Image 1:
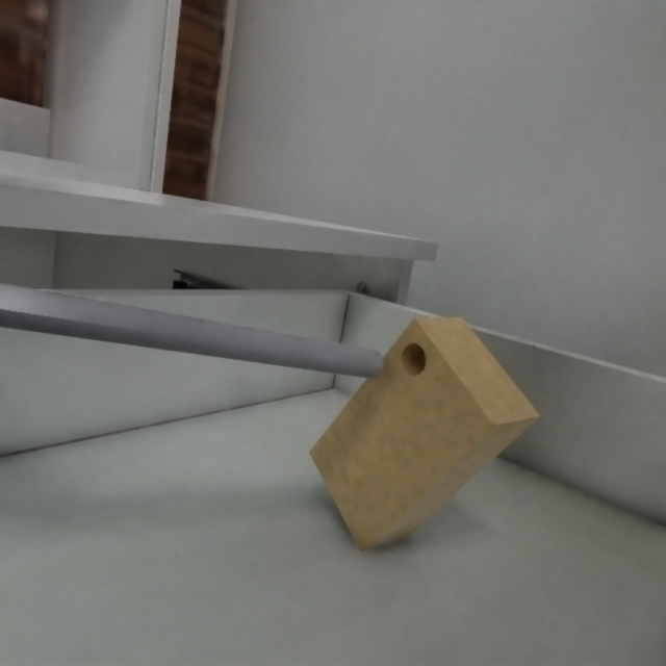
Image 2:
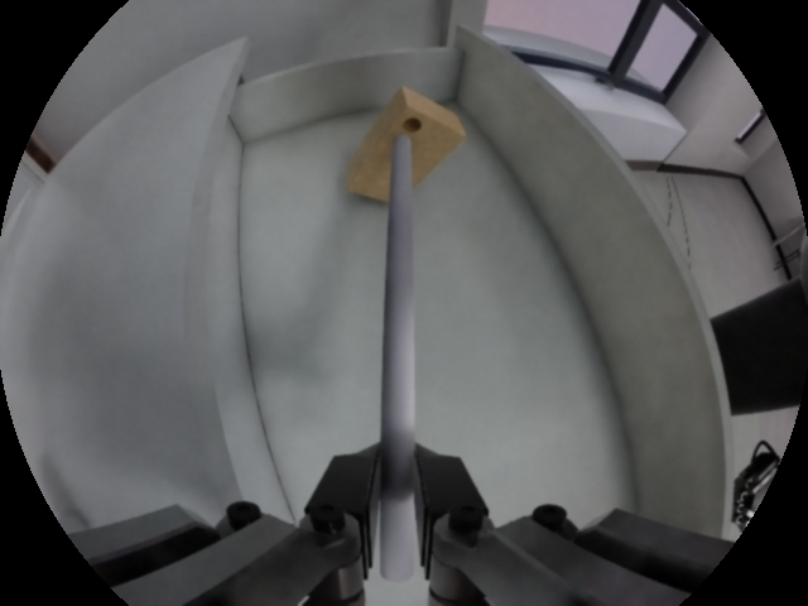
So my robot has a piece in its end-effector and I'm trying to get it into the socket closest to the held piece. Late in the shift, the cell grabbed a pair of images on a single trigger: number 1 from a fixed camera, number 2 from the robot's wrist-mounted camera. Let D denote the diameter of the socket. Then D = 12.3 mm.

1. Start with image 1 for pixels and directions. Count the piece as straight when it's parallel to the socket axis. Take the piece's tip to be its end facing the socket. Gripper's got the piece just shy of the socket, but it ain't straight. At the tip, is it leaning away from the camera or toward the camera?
Toward
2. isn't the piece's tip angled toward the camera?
yes
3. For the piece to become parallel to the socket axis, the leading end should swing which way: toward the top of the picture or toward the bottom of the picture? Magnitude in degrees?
up, 10°
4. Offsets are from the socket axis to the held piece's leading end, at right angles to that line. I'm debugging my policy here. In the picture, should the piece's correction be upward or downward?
Upward
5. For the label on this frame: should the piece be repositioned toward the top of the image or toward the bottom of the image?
Top
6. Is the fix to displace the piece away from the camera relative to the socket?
No
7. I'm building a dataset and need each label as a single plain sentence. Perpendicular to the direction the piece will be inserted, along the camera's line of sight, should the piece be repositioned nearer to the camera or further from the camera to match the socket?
It should be repositioned nearer to the camera.
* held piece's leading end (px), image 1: (376, 364)
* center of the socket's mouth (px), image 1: (413, 359)
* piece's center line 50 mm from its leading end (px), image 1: (260, 346)
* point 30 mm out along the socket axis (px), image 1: (355, 362)
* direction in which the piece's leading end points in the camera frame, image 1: [0.80, 0.15, 0.58]
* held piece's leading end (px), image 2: (401, 140)
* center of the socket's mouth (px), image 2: (412, 125)
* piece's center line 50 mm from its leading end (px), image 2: (400, 189)
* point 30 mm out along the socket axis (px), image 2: (419, 153)
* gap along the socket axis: 11.2 mm
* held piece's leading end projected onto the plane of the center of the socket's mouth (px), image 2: (399, 130)
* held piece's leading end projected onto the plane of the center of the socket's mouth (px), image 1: (396, 363)
